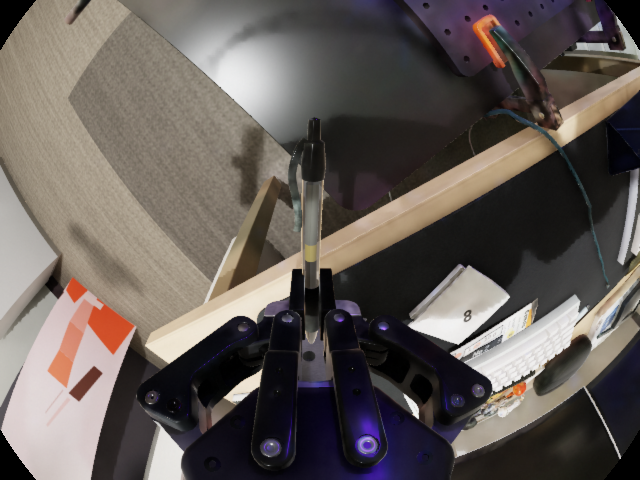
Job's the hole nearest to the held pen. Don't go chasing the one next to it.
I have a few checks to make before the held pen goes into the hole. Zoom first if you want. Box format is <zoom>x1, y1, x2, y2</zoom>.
<zoom>250, 290, 350, 390</zoom>
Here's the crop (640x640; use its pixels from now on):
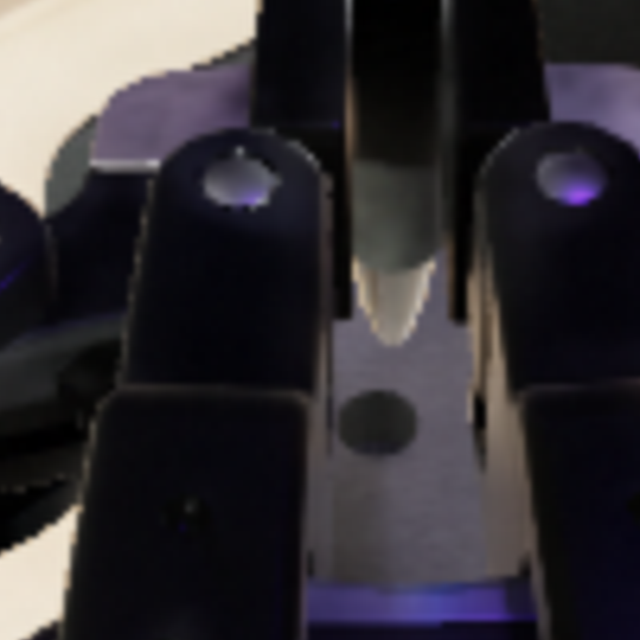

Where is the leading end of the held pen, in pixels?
(391, 331)

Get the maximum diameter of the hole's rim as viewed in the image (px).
83 px

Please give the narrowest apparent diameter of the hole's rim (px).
67 px

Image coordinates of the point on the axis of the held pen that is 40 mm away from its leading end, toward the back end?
(393, 80)

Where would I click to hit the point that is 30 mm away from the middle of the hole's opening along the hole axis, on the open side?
(371, 268)

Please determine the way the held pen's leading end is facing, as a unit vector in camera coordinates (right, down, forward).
[-0.03, 0.86, 0.51]

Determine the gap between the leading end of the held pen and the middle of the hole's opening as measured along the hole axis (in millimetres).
16.0 mm

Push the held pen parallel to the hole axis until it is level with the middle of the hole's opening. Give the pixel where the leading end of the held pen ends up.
(393, 409)

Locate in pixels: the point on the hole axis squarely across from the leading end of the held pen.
(374, 345)

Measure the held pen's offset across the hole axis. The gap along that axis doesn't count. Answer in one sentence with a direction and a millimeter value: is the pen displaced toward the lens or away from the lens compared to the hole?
It is displaced 1.9 mm away from the lens.

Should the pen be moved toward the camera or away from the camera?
toward the camera
